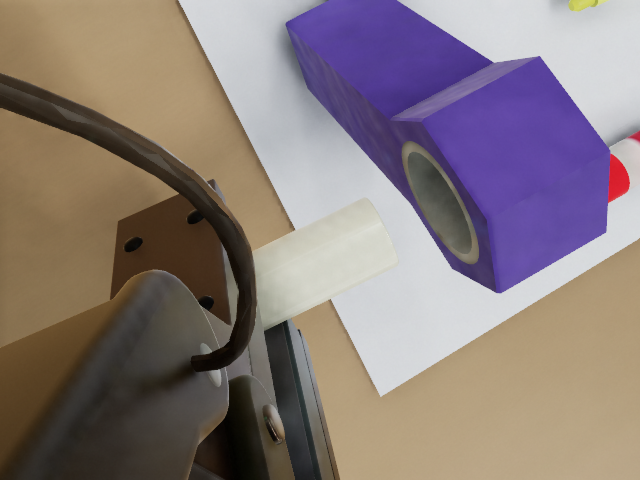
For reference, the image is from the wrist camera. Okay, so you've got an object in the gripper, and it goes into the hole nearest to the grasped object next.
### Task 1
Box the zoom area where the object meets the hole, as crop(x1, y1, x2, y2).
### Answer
crop(210, 70, 540, 400)
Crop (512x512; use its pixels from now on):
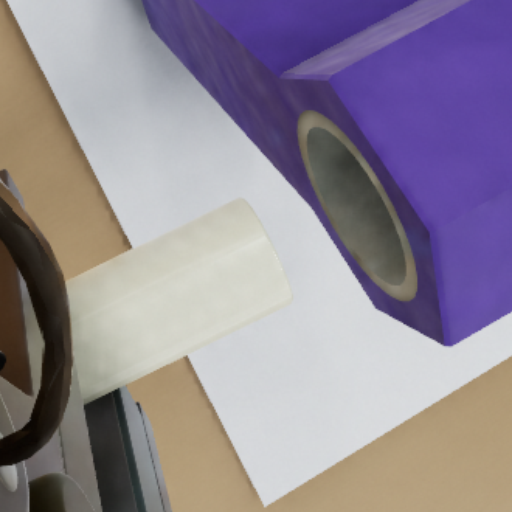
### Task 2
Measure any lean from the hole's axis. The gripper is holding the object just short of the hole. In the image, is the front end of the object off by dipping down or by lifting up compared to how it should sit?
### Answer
down
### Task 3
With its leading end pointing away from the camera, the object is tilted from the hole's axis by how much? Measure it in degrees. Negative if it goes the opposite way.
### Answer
-4
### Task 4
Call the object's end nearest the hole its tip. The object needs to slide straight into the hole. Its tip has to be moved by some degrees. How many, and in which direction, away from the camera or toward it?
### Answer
4 degrees, away from the camera.
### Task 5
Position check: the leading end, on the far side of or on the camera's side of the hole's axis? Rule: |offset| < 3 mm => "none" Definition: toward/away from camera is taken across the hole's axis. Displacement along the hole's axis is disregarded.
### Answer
far side
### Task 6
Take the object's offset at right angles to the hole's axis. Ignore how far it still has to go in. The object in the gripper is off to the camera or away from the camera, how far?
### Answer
Away from the camera, 14.1 mm.
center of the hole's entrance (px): [354, 207]
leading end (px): [267, 249]
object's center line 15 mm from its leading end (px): [161, 300]
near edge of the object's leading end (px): [273, 245]
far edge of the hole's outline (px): [333, 218]
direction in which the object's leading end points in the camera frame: [0.90, -0.44, 0.04]
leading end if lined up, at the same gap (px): [290, 242]
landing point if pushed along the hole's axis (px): [324, 217]
